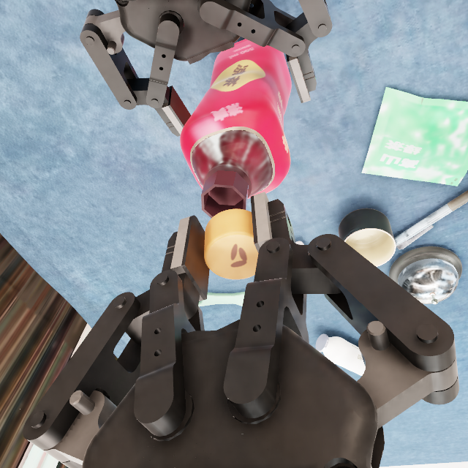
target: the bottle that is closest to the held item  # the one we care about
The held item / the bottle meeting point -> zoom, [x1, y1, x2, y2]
[170, 140, 320, 290]
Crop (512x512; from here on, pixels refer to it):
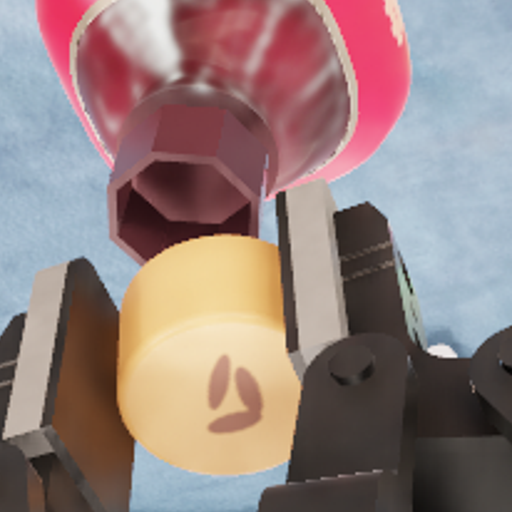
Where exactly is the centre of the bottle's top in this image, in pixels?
(183, 219)
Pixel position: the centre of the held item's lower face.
(224, 318)
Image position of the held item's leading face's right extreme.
(327, 331)
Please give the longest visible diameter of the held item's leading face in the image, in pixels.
210
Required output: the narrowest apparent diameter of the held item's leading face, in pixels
162
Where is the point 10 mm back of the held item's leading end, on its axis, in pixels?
(226, 364)
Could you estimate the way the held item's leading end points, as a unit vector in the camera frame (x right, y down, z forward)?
[-0.02, -0.63, 0.77]
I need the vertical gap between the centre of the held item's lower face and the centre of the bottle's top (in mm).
17.7
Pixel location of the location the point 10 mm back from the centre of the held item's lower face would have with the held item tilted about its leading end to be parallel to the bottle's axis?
(217, 363)
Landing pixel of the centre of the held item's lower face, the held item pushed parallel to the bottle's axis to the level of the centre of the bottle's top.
(237, 247)
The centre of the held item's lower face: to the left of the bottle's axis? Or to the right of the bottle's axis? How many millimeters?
9.0 mm right
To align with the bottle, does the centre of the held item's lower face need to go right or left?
left
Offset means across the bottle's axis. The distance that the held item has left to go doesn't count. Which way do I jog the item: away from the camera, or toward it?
toward
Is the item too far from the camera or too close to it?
Too far from the camera, by 3.2 mm.
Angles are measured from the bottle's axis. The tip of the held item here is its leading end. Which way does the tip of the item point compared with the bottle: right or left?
Left
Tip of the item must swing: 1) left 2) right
2
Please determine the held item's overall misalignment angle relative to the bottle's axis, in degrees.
7
